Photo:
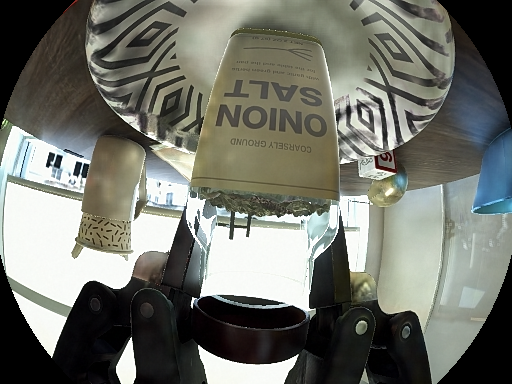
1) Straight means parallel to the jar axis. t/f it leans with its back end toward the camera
true
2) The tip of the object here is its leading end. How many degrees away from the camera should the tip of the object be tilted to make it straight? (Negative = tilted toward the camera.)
-10°
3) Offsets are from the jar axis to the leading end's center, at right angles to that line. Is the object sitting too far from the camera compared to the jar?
Yes
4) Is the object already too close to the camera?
No
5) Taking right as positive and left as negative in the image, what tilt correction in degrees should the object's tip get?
-2°
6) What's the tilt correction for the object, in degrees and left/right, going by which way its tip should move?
2° left
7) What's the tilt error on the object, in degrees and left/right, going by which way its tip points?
2° right
